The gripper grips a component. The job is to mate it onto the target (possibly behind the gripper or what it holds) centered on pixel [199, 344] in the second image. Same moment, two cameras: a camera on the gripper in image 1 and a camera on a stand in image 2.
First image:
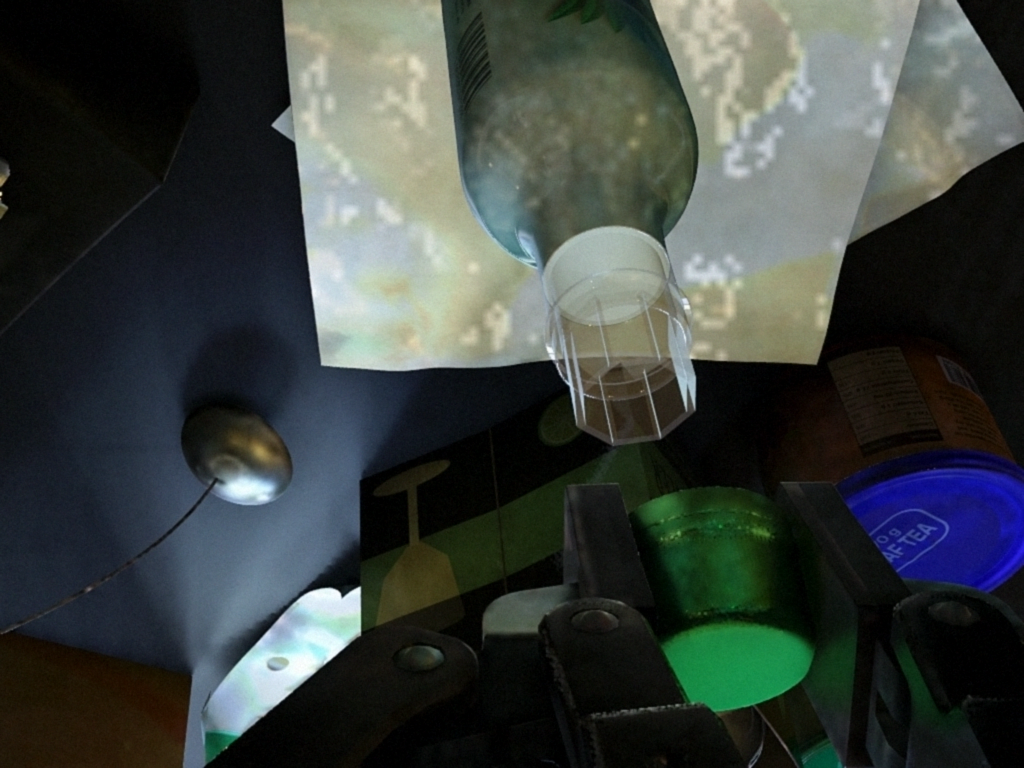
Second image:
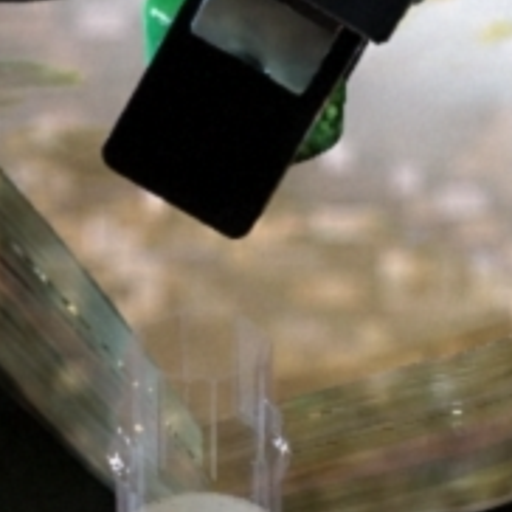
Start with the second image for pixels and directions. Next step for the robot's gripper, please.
Swing the component's rear end 2.8 deg right and 2.6 deg towards the camera, pivoting on its leading end. Move the component 7 mm left and 4 mm away from the camera. Then slide it straight on.
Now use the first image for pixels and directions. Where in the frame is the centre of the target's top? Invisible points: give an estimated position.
(636, 402)
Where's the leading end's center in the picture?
(698, 540)
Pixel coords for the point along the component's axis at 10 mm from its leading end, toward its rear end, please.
(710, 603)
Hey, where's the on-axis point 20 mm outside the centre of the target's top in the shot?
(658, 497)
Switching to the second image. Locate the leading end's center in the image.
(248, 133)
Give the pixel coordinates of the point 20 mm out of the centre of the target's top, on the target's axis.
(198, 215)
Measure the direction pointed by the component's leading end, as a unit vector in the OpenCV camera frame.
[-0.01, 0.88, 0.48]
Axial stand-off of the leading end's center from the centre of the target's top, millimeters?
34 mm
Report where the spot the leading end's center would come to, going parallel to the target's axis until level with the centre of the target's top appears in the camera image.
(248, 359)
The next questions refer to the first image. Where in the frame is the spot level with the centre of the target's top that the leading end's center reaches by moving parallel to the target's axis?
(654, 367)
